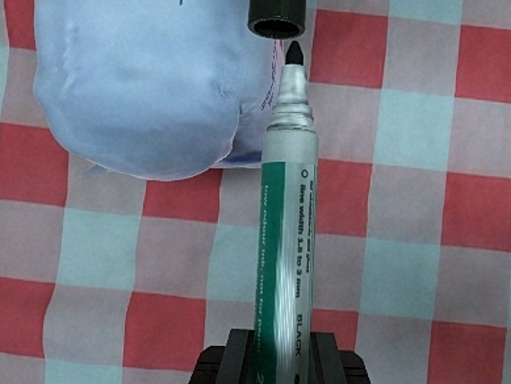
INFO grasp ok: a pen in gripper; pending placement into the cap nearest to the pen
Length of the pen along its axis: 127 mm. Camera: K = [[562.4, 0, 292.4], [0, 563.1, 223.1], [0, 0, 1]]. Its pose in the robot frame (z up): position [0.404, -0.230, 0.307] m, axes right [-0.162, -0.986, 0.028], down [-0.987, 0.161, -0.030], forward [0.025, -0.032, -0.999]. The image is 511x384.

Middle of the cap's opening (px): (276, 29)
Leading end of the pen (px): (295, 41)
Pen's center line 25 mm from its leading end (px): (291, 129)
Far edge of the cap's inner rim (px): (276, 37)
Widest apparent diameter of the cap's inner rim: 46 px
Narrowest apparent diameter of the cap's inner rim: 17 px
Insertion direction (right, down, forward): [0.05, -1.00, 0.03]
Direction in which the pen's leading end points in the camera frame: [0.04, -1.00, 0.04]
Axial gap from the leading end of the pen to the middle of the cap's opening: 2 mm
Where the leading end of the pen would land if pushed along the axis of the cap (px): (295, 32)

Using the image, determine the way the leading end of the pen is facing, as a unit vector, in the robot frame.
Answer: [0.98, -0.20, -0.01]

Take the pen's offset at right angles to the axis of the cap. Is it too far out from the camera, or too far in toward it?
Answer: Too far out from the camera, 2 mm.

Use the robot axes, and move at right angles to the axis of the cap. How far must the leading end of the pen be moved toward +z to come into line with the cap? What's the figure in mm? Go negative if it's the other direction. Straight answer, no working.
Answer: +2

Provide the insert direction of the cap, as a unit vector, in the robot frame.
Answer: [0.98, -0.21, 0.00]

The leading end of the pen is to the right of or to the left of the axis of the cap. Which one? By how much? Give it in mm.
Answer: Right, 5 mm

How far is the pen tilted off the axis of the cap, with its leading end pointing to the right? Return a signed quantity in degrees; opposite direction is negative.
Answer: -1

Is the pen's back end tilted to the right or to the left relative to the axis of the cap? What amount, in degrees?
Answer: Right, 1 degree

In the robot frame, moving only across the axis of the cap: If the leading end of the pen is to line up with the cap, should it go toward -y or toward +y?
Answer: +y

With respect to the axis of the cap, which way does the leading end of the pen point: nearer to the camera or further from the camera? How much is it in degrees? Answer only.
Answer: Further, 1 degree

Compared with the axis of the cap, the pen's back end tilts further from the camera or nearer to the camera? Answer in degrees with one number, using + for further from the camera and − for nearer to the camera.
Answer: -1
